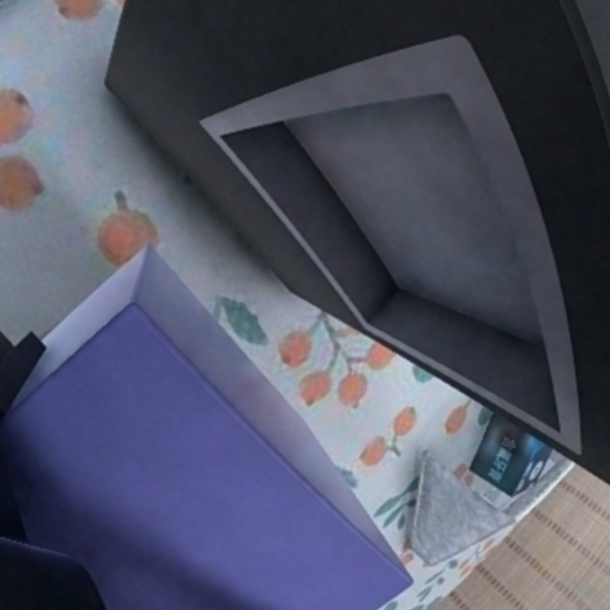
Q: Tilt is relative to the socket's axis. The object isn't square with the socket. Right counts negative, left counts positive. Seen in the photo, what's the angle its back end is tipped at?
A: 5.3°
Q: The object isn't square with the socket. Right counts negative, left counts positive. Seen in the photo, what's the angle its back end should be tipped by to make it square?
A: -5.3°
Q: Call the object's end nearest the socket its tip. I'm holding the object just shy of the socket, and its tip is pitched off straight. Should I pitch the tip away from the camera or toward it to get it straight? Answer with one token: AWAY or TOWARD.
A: AWAY
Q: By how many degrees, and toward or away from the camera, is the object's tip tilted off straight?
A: 2.1 degrees, toward the camera.
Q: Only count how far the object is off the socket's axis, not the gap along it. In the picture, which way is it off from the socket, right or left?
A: left
